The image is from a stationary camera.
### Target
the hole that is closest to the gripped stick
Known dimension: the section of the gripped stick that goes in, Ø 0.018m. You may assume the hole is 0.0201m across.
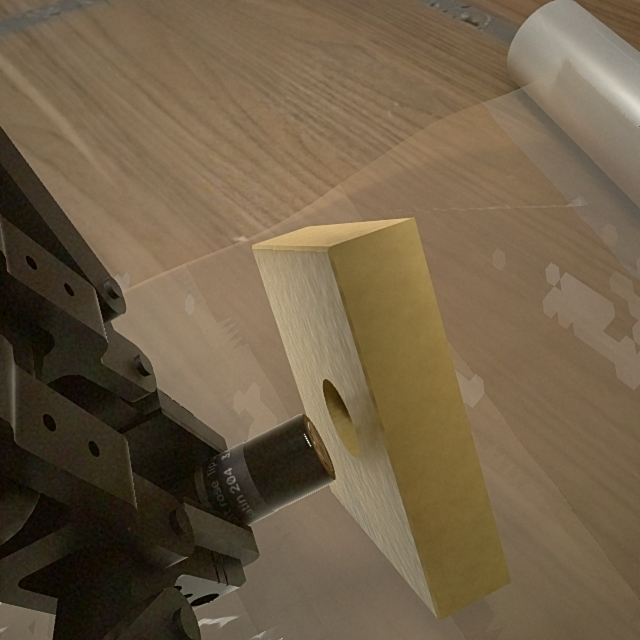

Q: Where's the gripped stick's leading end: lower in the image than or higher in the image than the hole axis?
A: lower

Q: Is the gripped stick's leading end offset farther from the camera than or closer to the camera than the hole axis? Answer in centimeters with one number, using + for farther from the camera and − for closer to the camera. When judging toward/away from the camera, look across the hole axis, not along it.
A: 0.32

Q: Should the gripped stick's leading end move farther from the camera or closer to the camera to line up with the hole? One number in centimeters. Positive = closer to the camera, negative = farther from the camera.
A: 0.32

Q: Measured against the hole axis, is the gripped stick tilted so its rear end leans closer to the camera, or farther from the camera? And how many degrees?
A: 19 deg farther

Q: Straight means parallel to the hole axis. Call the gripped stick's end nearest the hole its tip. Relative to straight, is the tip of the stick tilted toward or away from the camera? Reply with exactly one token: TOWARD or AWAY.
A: TOWARD

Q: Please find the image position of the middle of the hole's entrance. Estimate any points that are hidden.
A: [340, 418]

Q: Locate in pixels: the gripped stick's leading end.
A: [320, 445]

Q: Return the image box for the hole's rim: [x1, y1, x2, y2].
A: [322, 379, 359, 457]

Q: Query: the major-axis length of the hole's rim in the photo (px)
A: 85

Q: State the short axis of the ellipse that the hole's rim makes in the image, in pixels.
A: 19

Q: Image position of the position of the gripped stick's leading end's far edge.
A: [325, 442]

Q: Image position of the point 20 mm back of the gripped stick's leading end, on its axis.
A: [247, 482]

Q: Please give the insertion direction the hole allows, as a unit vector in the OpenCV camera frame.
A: [0.91, -0.34, 0.25]

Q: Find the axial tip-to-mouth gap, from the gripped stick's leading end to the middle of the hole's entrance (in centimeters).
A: 0.63

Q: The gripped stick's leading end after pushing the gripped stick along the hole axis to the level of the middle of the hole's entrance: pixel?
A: [344, 435]

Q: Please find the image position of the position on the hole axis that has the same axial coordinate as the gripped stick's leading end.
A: [316, 428]

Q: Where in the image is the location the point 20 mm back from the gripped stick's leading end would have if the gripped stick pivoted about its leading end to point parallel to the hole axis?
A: [243, 479]
